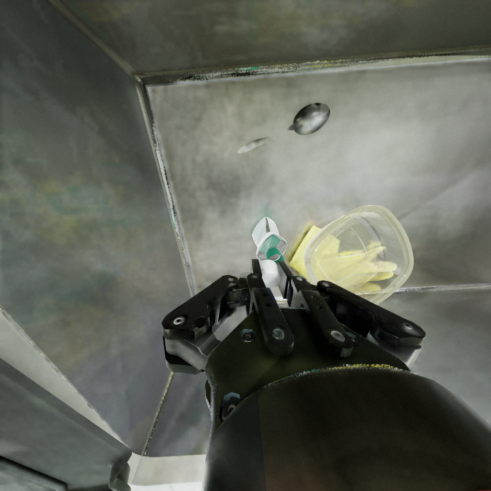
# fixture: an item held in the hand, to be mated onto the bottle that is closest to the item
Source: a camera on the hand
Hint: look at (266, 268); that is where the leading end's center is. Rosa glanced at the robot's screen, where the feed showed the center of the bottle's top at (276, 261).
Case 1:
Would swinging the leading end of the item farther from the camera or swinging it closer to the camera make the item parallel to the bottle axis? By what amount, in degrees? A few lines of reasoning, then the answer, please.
Leading end at (266, 268)
10 mm back along its center line: (267, 274)
If it were straight, that would be at (267, 273)
The difference has a component of 1.3 px farther from the camera
At about 0.84 px/mm, that's 1.3 / 0.84 = 1.5 mm
Its tail end leans asin(1.5 / 10) = 9° that way, so its leading end points closer to the camera
So: 9 degrees farther

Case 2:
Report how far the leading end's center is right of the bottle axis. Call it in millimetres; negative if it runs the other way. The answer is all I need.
-12.6

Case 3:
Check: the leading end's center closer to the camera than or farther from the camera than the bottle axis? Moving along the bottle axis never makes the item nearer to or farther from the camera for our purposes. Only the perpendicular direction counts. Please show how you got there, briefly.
Leading end at (266, 268), bottle at (276, 261)
Gap along the axis ≈ 22.2 mm
Pushed straight on, it lands at (263, 258)
Its miss has a component of 6.7 px closer to the camera
Scale that way ≈ 0.74 px/mm
Offset = 6.7 / 0.74 = 9.1 mm
So: Closer

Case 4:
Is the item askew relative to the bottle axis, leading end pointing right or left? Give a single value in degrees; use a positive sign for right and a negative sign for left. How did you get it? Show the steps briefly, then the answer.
Leading end at (266, 268)
10 mm back along its center line: (267, 274)
If it were straight, that would be at (267, 273)
The difference has a component of 0.5 px left
At about 1.01 px/mm, that's 0.5 / 1.01 = 0.5 mm
Its tail end leans asin(0.5 / 10) = 3° that way, so its leading end points right
So: +3

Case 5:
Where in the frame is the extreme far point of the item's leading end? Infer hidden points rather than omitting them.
(269, 275)

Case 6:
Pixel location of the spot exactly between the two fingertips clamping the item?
(265, 270)

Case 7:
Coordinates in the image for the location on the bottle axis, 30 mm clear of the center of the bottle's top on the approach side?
(281, 275)

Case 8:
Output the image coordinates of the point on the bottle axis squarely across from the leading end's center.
(280, 271)
